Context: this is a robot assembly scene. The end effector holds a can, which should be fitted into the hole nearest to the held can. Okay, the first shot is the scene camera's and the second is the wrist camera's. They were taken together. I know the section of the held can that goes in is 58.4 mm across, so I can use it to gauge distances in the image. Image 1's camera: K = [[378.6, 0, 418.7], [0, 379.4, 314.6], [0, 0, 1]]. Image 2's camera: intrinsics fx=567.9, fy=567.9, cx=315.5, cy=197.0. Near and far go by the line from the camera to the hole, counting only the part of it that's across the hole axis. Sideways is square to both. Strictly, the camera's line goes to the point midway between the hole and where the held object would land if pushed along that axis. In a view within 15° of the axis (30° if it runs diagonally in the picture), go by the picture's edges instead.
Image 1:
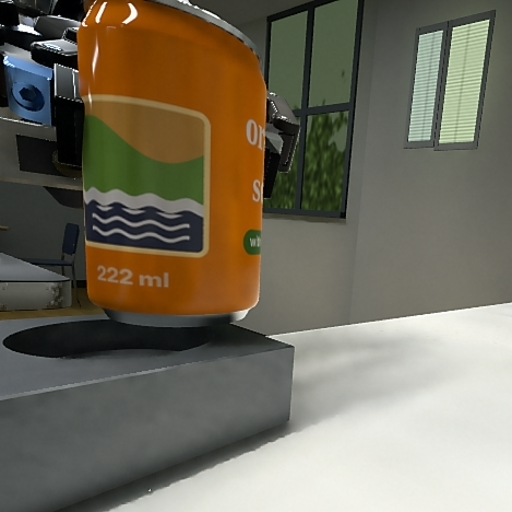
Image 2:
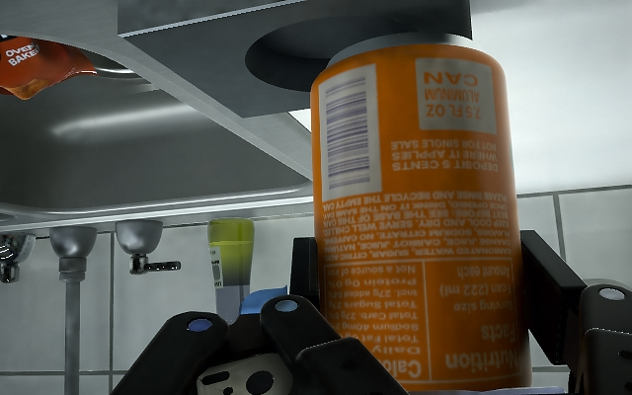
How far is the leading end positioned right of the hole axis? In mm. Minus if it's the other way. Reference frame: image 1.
+19.0

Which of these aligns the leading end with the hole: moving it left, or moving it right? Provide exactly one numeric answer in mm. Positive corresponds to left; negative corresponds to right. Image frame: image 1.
+19.0
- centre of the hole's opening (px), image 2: (337, 60)
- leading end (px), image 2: (404, 65)
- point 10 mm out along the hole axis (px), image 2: (338, 89)
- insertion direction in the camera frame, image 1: [-0.12, 0.98, 0.16]
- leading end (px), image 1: (181, 314)
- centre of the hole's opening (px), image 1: (122, 335)
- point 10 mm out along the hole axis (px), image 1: (122, 308)
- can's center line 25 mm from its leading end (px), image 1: (181, 253)
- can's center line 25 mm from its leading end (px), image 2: (408, 144)
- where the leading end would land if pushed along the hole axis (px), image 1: (181, 328)

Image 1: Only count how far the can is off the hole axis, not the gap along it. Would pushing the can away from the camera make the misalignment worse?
Yes

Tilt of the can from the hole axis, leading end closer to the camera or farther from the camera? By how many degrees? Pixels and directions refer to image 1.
1° farther
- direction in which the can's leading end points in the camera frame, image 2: [-0.03, -0.99, 0.16]
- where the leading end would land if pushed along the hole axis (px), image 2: (402, 47)
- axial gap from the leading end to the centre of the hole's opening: 6.0 mm
